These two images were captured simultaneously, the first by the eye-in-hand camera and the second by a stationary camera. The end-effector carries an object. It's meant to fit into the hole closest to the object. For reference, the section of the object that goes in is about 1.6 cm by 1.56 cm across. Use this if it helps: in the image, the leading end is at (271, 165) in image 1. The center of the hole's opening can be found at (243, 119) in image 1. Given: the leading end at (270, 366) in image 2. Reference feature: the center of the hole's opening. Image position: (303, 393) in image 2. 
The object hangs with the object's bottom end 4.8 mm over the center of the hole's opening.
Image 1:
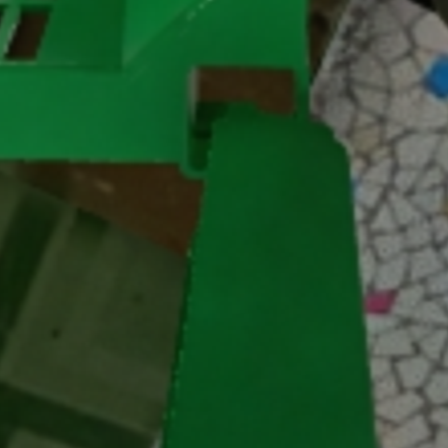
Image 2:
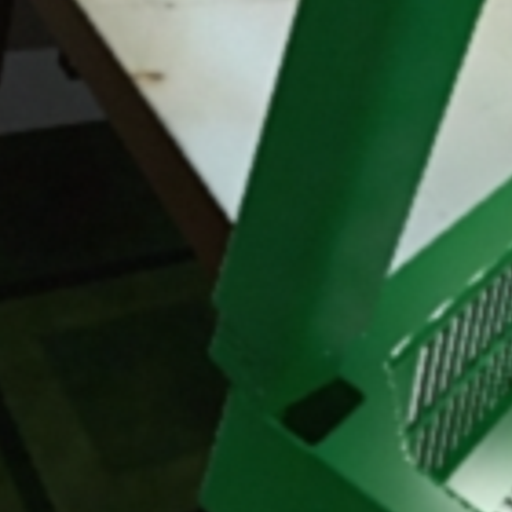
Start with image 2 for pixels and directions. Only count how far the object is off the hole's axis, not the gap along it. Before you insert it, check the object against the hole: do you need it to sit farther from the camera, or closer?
Farther
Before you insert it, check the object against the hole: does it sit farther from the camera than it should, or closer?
Closer
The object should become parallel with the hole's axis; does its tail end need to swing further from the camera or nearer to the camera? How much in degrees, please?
0°
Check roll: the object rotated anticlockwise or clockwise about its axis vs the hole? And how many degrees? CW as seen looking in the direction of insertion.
Clockwise, 10°
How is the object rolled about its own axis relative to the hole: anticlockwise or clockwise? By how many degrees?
Clockwise, 10°
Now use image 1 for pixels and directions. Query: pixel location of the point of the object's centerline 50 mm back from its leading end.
(266, 316)
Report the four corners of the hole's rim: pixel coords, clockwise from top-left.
(188, 65), (300, 68), (297, 172), (187, 170)
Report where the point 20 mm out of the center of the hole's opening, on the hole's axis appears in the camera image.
(239, 168)
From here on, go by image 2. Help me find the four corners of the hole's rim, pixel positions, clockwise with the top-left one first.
(236, 389), (294, 343), (367, 397), (312, 449)
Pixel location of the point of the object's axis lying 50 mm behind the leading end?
(350, 115)
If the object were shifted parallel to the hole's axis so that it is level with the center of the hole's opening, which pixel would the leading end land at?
(263, 388)
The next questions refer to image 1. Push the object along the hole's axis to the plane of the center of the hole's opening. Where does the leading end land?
(272, 154)
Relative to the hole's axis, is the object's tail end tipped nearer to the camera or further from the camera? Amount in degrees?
0°
